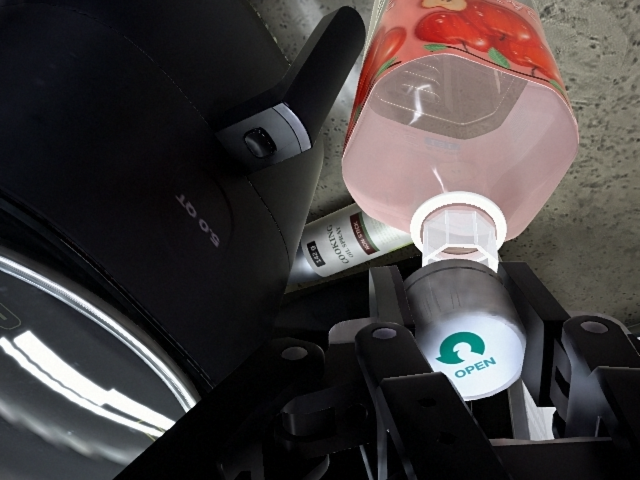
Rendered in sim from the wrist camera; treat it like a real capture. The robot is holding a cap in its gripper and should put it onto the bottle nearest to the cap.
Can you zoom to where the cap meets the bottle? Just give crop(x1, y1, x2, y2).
crop(220, 40, 610, 430)
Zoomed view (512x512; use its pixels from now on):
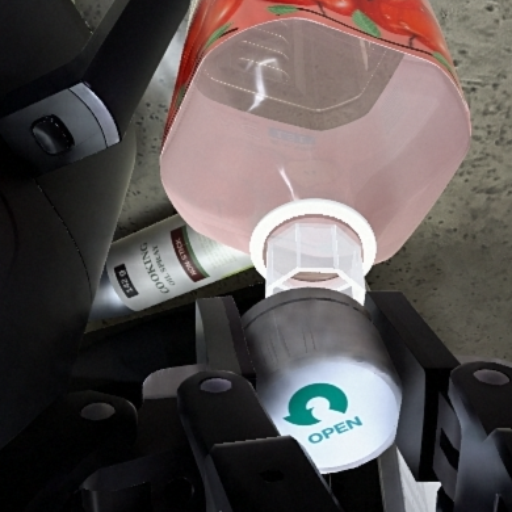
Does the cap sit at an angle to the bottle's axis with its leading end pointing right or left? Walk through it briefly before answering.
Leading end at [302, 350]
20 mm back along its center line: [321, 415]
If it were straight, that would be at [305, 428]
The difference has a component of 16.4 px right
At about 5.48 px/mm, that's 16.4 / 5.48 = 3.0 mm
Its tail end leans asin(3.0 / 20) = 9° that way, so its leading end points left
Answer: Left
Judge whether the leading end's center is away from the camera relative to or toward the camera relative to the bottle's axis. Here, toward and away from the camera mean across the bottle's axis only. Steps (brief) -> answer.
Leading end at [302, 350], bottle at [314, 304]
Gap along the axis ≈ 29.7 mm
Pushed straight on, it lands at [298, 257]
Its miss has a component of 46.7 px toward the camera
Scale that way ≈ 3.08 px/mm
Offset = 46.7 / 3.08 = 15.2 mm
Answer: Toward
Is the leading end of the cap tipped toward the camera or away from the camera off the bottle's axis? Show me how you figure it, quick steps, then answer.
If it were straight, the cap would be seen about 47° from end-on
It's seen about 39° from end-on
Its tail end leans 47 - 39 = 8° toward the camera, so its leading end points away from the camera
Answer: Away
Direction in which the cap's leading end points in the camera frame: [0.01, -0.51, 0.86]
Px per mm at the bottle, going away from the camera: 2.9
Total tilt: 12°
